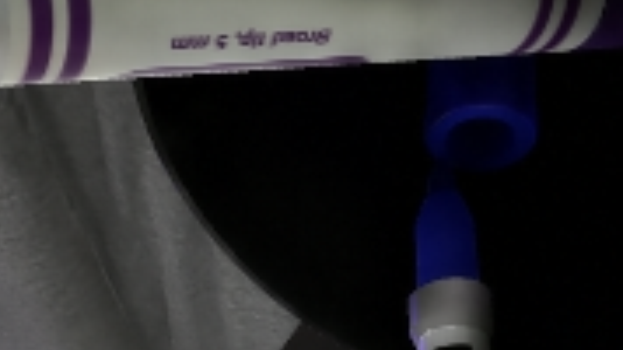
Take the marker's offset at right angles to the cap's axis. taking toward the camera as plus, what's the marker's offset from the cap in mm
-2.0 mm
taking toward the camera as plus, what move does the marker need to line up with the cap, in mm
+2.0 mm
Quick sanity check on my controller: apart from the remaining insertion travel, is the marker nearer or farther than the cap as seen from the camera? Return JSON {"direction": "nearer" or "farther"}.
{"direction": "farther"}
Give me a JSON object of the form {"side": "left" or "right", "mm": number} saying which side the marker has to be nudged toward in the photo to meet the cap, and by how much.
{"side": "right", "mm": 5.7}
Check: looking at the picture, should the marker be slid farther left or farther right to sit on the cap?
Farther right
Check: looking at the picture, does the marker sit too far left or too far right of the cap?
Too far left
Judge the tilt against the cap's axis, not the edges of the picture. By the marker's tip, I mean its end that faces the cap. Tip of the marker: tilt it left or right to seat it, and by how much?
Right by 4°
